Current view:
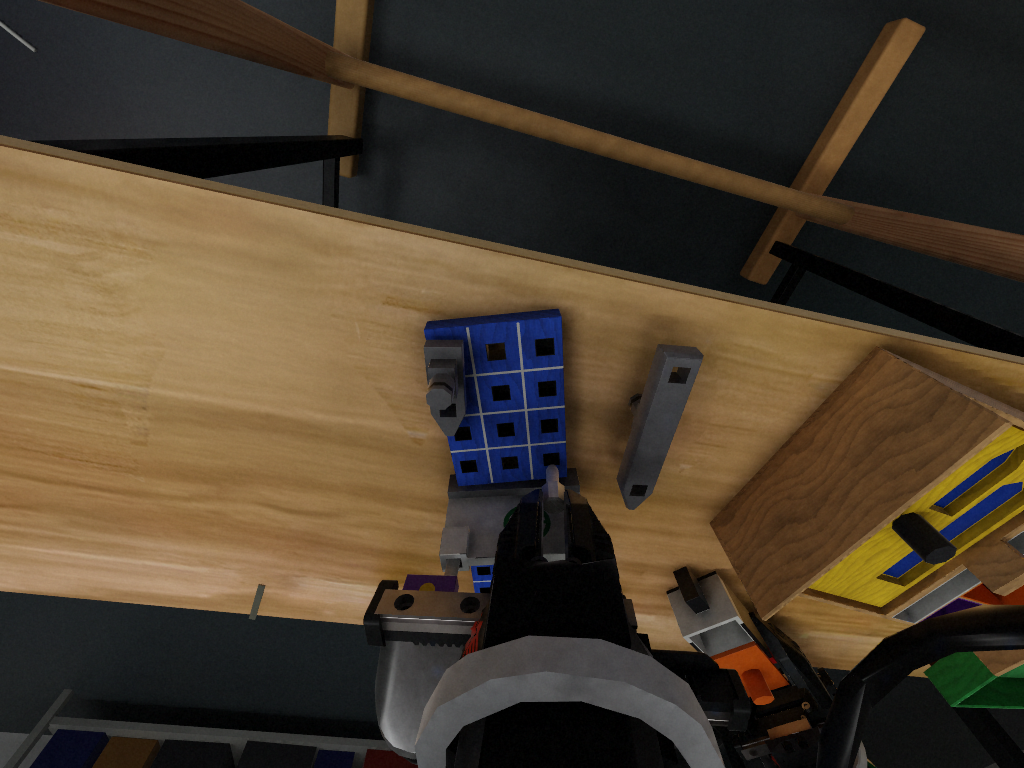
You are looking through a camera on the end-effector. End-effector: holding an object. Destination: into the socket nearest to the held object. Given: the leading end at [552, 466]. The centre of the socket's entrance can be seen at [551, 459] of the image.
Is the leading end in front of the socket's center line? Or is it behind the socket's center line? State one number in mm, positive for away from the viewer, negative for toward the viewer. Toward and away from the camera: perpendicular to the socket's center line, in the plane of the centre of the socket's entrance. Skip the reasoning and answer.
+2.5

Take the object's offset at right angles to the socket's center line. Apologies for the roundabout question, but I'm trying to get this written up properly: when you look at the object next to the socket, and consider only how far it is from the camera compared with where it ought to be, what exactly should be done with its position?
Move it closer to the camera

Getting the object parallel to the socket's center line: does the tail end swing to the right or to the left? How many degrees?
4.2° right
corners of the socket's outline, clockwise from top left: [543, 454], [558, 452], [559, 464], [544, 465]
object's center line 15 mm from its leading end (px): [553, 488]
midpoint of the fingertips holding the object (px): [553, 493]
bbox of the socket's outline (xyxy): [543, 452, 559, 465]
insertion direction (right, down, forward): [-0.02, -0.52, 0.86]
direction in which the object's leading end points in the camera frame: [0.05, -0.53, 0.85]
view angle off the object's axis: 43.4°
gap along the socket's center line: 3.0 mm
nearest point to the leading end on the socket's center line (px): [552, 463]
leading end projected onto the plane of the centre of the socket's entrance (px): [551, 462]
